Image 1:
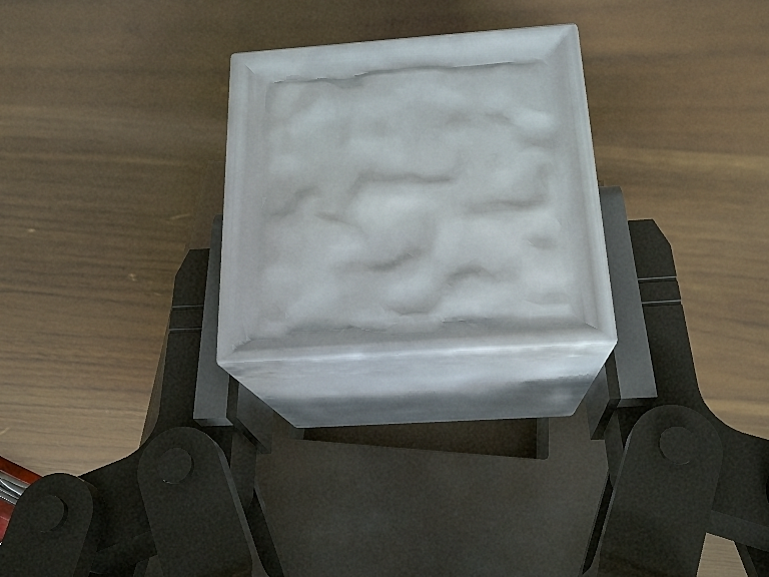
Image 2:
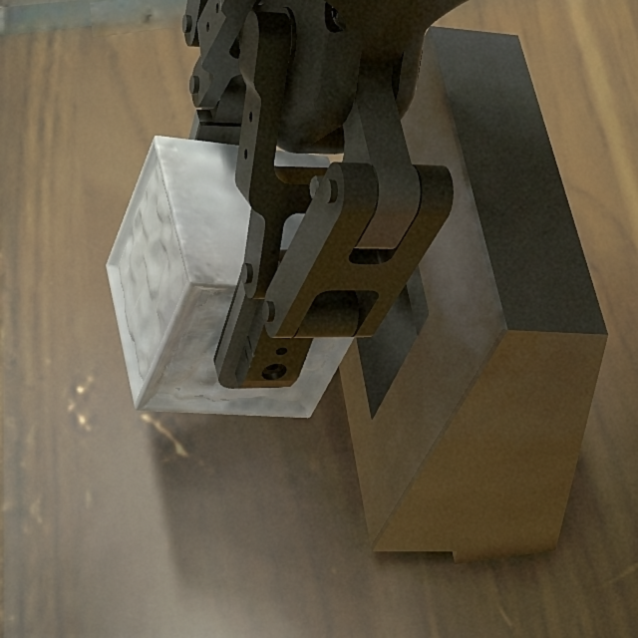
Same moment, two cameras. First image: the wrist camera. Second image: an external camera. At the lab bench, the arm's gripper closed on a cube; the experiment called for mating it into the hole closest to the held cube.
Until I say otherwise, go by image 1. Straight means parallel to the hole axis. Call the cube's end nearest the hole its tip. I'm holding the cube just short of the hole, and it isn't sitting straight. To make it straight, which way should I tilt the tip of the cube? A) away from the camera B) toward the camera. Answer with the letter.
B
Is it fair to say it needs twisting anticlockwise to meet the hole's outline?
No
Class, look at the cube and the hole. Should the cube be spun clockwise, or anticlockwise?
clockwise
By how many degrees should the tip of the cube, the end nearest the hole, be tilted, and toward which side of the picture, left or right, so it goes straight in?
4° to the left
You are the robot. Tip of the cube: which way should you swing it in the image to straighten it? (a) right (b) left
b
